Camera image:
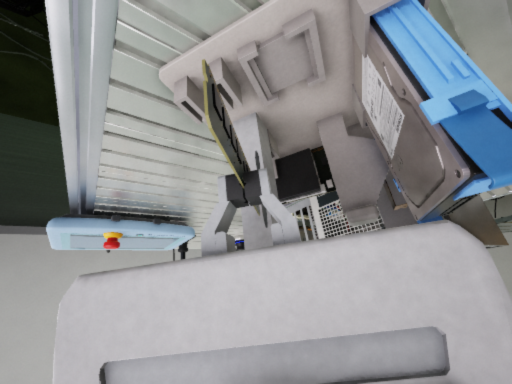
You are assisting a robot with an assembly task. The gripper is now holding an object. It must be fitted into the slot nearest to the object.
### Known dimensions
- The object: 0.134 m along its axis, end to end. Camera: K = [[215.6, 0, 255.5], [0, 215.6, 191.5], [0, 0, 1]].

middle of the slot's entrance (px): (264, 210)
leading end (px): (257, 200)
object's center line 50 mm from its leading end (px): (248, 179)
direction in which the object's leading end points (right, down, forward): [0.15, 0.34, 0.93]
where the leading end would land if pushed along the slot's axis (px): (261, 202)
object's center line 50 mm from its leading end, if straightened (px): (229, 180)

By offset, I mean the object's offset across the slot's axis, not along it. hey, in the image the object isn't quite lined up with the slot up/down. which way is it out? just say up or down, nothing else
up

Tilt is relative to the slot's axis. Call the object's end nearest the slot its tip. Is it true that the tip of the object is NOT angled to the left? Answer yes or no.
no

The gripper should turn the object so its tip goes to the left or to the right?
So the tip goes to the right.
